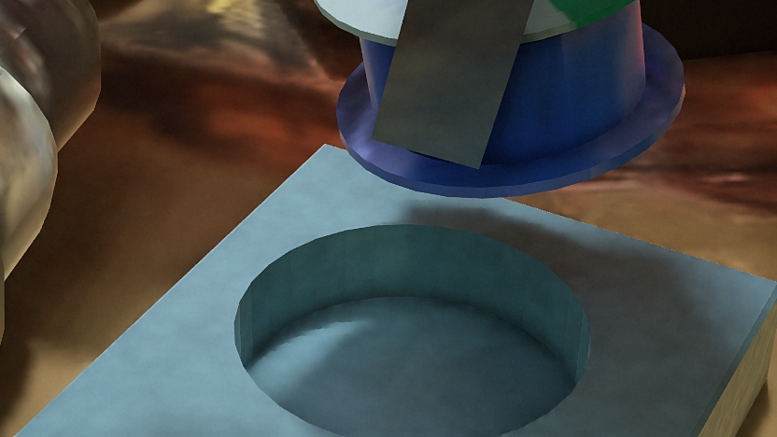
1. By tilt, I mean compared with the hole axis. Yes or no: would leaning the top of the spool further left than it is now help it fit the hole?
no
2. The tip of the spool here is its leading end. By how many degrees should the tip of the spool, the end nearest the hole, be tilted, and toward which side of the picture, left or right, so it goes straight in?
10° to the left
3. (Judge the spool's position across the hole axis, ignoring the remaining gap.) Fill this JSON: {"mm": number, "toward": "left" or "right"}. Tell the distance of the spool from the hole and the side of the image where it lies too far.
{"mm": 14, "toward": "right"}
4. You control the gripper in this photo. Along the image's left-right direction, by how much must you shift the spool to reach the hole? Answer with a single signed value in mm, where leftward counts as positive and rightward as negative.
+14 mm
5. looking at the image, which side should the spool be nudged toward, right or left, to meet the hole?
left
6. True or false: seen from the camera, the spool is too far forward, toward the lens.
False
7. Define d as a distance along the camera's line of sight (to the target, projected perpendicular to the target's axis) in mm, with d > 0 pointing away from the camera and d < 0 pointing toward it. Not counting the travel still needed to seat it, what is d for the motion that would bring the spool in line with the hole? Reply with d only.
-19
